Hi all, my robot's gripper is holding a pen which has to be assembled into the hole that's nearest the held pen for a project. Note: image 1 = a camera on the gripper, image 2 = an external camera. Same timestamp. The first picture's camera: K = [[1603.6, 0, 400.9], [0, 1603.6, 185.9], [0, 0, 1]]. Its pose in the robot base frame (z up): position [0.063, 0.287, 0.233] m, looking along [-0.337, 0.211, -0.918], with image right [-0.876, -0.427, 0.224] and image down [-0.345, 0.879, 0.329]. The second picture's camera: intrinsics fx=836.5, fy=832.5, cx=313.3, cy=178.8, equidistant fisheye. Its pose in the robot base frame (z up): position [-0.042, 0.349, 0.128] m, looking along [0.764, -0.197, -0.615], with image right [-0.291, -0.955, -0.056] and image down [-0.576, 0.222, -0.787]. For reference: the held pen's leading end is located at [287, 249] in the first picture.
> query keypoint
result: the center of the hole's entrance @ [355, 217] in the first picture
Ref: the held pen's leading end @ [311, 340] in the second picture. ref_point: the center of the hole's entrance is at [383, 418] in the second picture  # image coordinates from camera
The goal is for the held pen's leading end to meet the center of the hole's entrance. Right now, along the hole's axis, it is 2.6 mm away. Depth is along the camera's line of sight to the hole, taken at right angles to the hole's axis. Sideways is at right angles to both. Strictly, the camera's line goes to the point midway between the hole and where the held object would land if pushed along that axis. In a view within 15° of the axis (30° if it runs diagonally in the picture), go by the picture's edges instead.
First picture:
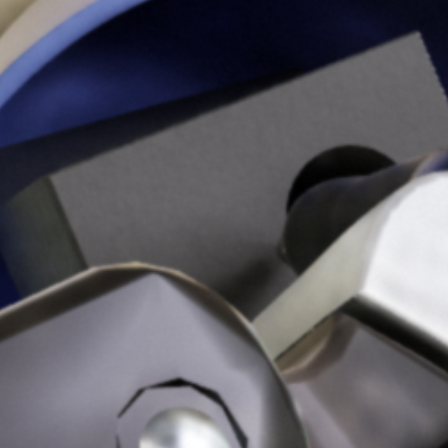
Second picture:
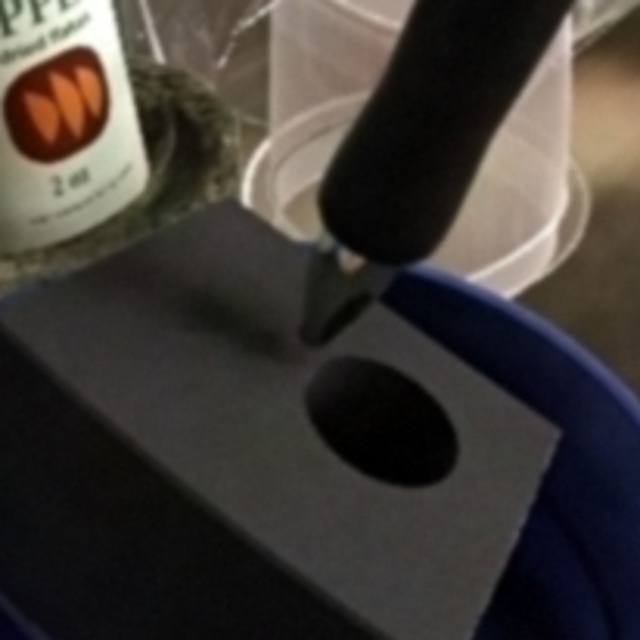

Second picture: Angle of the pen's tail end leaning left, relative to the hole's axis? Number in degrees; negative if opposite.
1

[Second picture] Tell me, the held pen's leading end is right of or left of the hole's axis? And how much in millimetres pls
left, 10.2 mm

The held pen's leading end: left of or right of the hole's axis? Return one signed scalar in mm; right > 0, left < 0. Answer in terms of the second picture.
-10.2

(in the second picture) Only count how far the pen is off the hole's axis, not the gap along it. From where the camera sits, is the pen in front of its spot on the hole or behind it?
behind

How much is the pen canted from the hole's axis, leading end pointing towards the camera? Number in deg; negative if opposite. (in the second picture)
-1

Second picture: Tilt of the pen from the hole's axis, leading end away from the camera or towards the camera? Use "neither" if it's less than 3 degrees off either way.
neither
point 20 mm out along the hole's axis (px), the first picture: [426, 194]
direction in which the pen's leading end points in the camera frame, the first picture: [-0.39, 0.11, 0.91]
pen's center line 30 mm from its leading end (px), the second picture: [452, 77]
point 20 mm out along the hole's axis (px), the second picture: [489, 267]
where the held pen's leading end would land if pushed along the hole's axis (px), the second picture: [300, 358]
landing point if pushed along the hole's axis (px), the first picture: [279, 251]
